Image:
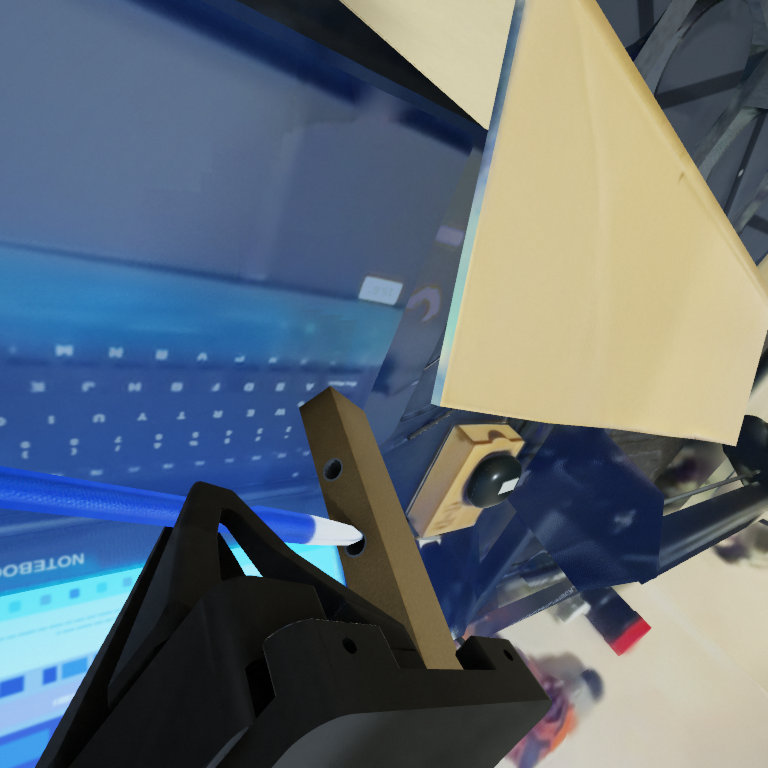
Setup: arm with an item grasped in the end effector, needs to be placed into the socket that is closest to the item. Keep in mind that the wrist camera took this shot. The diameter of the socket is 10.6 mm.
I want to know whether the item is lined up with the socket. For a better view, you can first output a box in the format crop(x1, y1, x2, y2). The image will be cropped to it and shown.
crop(310, 470, 410, 570)
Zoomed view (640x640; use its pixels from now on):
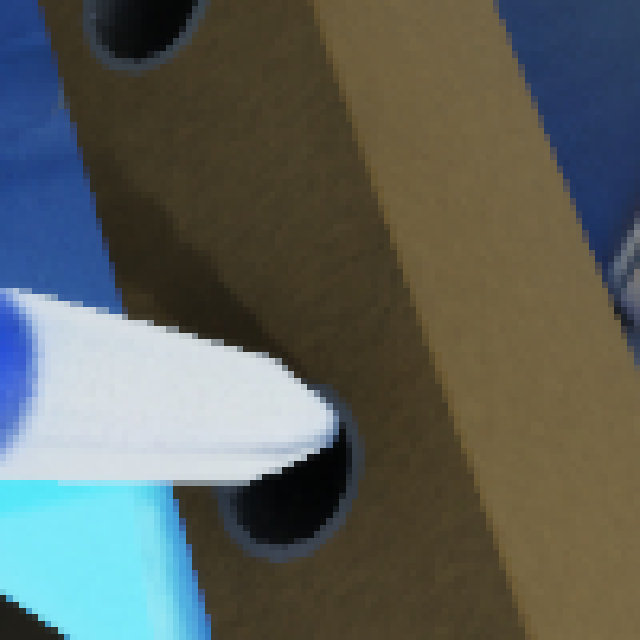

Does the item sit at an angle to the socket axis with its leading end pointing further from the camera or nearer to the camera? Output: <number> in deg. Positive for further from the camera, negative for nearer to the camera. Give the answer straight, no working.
-4

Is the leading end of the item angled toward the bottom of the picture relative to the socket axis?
No

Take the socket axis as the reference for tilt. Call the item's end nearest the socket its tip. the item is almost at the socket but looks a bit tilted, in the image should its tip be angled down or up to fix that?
its tip should be angled down.

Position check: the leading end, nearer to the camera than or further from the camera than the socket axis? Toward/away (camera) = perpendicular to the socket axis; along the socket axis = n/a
Nearer

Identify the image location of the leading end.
(322, 427)

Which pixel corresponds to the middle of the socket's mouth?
(288, 469)

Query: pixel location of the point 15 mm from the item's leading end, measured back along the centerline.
(183, 407)

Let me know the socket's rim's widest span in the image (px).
153

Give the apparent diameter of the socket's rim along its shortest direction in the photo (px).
118

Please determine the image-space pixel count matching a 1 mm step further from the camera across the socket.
11.5

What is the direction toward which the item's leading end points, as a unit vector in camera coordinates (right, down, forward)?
[0.59, 0.33, 0.74]

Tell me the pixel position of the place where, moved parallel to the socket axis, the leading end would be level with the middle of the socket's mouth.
(326, 428)

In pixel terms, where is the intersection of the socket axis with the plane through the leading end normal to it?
(283, 467)
